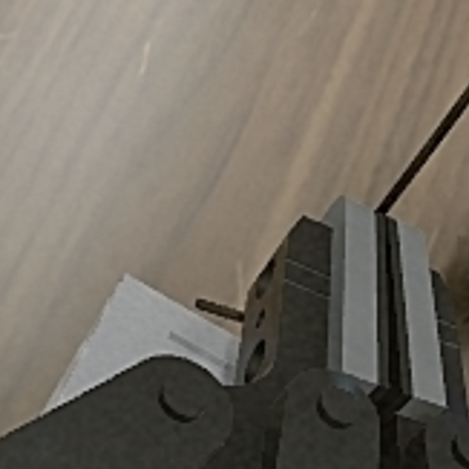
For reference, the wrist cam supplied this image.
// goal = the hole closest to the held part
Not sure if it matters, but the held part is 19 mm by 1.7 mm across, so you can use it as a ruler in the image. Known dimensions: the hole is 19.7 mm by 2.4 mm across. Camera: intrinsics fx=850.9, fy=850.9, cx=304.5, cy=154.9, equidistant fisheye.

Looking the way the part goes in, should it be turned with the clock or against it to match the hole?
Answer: With it
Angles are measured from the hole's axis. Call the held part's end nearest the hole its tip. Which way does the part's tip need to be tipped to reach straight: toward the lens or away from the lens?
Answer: Toward the lens, by 13.6°.
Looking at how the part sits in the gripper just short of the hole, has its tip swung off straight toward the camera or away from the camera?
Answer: Its tip has swung 13.6° away from the camera.
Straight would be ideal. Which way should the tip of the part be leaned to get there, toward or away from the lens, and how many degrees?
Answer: Toward the lens, 13.6°
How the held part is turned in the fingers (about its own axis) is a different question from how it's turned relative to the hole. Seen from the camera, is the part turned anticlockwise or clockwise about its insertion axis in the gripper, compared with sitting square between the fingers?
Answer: Anticlockwise
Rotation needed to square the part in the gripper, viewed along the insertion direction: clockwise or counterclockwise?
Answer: Clockwise
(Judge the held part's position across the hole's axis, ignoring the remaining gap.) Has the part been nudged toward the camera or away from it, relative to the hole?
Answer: Away from it
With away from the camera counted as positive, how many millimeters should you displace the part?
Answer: -2.4 mm
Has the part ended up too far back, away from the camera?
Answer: Yes
